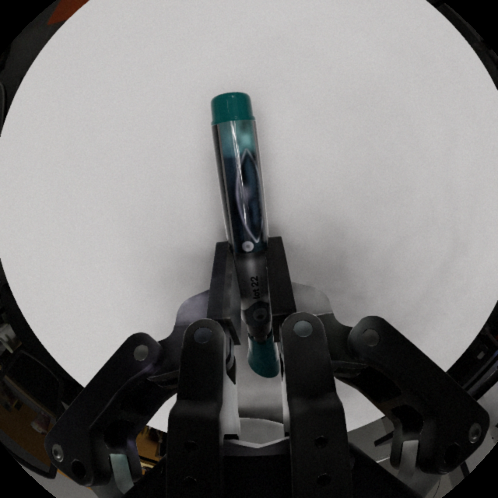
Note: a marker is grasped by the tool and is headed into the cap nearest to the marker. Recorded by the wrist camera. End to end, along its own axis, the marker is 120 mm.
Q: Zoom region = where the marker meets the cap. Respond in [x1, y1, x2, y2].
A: [210, 300, 310, 400]
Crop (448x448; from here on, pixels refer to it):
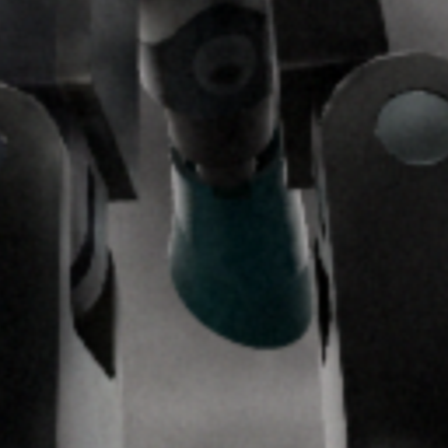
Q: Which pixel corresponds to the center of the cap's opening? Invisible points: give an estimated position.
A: (229, 144)
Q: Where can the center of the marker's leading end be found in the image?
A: (236, 192)
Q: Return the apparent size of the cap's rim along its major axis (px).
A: 101 px
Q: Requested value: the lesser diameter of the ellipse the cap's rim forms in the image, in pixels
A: 70 px
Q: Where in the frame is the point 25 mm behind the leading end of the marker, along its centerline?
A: (220, 57)
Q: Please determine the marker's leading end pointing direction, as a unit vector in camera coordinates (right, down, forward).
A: [0.11, 0.88, 0.46]
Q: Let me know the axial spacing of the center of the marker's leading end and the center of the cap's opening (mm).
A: 0.8 mm
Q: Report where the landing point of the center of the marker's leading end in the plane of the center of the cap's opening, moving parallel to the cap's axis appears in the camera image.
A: (237, 196)
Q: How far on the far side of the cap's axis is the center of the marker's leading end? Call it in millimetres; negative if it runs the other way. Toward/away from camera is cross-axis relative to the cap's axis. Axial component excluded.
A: -9.7
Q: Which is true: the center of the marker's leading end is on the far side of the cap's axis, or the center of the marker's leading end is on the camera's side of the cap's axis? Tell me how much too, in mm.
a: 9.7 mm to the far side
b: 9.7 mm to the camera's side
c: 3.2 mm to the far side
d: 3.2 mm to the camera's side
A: b
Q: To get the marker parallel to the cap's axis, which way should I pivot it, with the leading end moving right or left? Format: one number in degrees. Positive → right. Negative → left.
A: 1
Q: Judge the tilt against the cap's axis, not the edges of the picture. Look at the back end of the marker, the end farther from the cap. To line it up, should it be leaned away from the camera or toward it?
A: Away
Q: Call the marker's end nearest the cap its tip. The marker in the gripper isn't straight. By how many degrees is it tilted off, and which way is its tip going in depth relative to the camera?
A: 4°, tip away from the camera
